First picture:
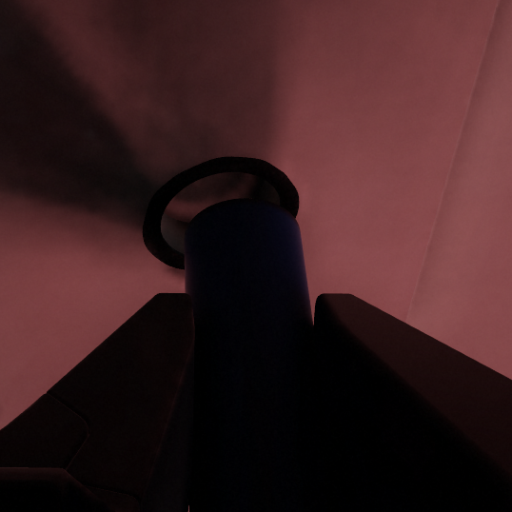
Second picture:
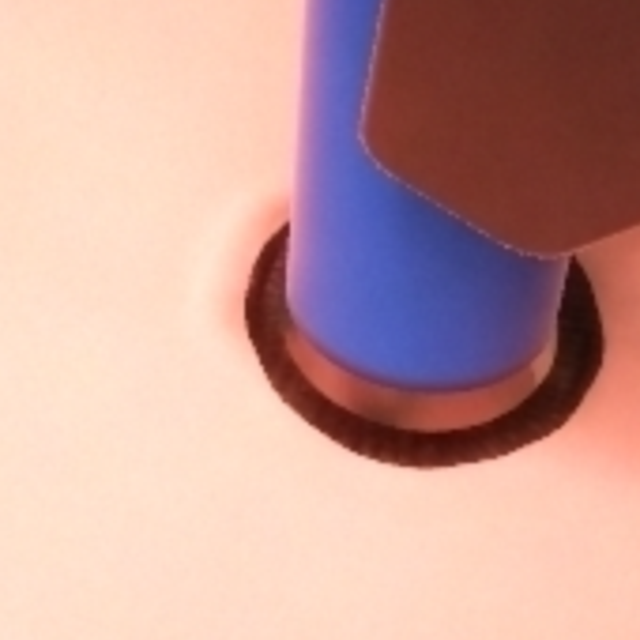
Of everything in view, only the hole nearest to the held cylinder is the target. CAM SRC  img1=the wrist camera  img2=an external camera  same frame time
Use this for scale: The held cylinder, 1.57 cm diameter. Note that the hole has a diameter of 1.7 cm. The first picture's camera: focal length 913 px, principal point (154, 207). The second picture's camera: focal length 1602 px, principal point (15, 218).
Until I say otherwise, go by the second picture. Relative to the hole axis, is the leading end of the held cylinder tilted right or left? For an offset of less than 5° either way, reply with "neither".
neither
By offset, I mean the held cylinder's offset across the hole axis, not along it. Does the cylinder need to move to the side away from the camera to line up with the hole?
Yes
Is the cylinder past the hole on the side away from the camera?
No
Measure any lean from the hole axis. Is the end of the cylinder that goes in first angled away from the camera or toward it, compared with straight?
toward
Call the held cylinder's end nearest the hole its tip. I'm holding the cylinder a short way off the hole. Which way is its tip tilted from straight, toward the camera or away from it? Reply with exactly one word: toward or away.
toward
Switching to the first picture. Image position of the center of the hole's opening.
(221, 218)
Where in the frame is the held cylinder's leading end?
(241, 235)
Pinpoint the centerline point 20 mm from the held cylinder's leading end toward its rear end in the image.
(251, 359)
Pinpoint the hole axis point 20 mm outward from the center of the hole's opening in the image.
(257, 330)
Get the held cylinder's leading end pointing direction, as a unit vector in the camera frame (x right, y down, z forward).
[0.01, -0.73, 0.69]
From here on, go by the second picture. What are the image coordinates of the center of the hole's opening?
(417, 312)
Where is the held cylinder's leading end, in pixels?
(418, 302)
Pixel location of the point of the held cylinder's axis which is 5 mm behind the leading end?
(426, 240)
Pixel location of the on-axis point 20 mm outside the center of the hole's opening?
(457, 98)
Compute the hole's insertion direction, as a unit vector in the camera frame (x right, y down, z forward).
[0.09, 0.61, 0.78]
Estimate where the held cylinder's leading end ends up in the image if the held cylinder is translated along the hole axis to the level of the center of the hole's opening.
(411, 338)
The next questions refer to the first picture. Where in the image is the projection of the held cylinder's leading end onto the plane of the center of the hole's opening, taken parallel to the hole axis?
(235, 216)
